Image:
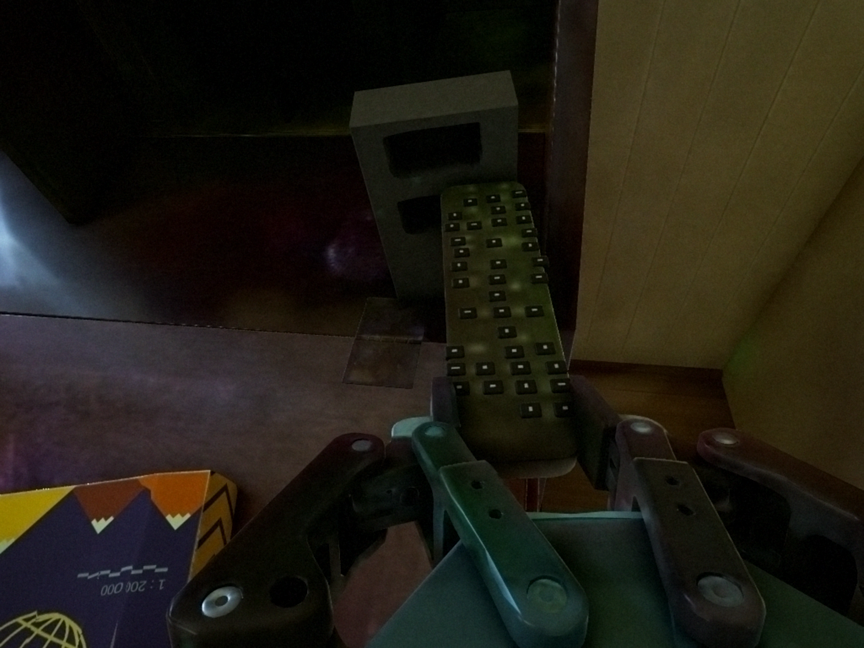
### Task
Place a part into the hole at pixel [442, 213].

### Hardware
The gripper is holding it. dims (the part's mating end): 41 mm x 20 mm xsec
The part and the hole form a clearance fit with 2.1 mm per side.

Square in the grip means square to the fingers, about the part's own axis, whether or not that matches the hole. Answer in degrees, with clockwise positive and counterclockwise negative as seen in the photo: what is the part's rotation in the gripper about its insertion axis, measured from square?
-7°
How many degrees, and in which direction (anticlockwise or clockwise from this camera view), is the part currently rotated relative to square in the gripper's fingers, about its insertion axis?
7°, anticlockwise
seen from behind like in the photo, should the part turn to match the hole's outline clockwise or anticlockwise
anticlockwise
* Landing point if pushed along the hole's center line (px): (481,194)
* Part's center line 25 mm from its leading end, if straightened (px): (486,230)
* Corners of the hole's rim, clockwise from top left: (396,199), (484,189), (486,226), (404,235)
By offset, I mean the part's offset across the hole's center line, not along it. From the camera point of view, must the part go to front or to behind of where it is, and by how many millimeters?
To behind, 9.3 mm
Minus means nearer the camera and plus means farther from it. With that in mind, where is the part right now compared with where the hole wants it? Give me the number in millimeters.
-9.3 mm
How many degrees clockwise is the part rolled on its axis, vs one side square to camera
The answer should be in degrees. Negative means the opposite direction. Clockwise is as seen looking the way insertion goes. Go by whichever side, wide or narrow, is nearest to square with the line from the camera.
+5
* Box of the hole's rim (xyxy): [396, 189, 486, 235]
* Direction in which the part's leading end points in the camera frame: [-0.02, -0.78, 0.63]
